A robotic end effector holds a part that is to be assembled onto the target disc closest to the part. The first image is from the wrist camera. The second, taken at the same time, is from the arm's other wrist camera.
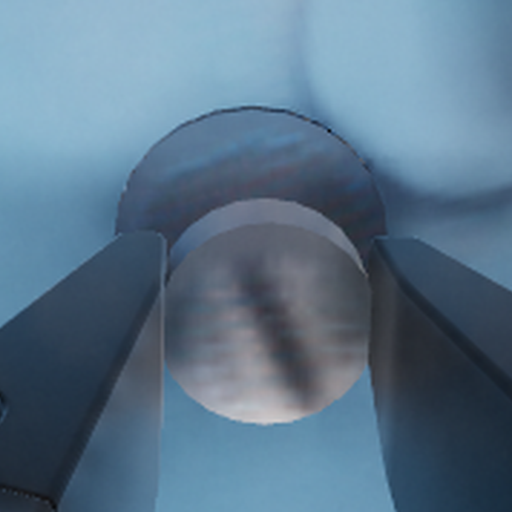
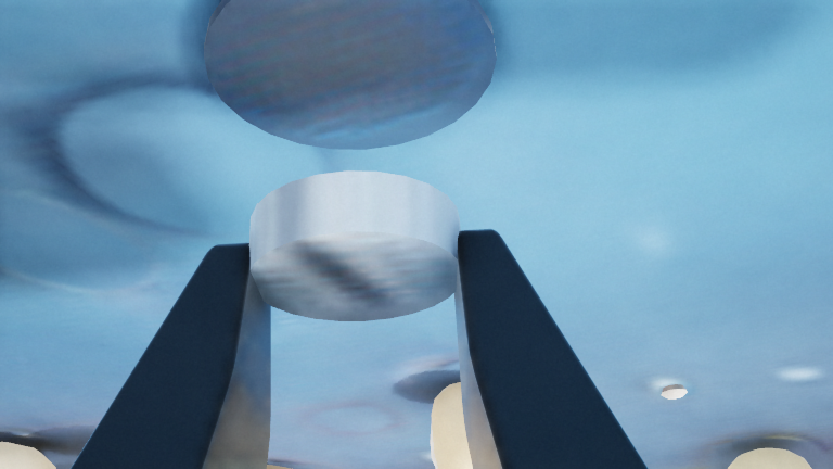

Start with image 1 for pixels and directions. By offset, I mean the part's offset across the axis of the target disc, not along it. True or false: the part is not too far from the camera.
True
